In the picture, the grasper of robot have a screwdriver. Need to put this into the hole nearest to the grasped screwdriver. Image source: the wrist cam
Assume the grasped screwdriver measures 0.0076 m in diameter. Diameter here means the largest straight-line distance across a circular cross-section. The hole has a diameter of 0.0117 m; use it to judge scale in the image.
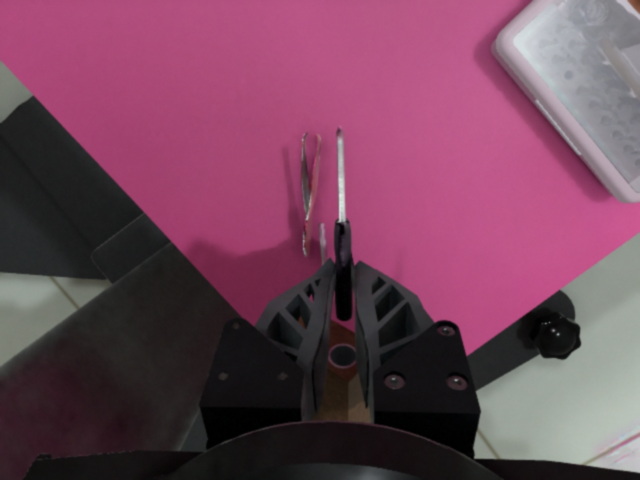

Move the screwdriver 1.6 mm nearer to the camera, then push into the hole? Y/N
No. Tilt the screwdriver's tail end 5° nearer to the camera, pivoting on its leading end. Then make that move, and slide it straight in.
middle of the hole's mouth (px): [343, 355]
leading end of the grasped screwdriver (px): [344, 316]
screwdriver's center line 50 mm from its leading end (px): [341, 213]
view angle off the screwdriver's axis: 50°
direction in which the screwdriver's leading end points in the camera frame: [0.05, 0.85, 0.52]
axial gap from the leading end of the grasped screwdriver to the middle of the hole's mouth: 23.2 mm
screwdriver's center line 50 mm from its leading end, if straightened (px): [343, 220]
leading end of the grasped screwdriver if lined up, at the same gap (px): [342, 319]
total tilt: 5°
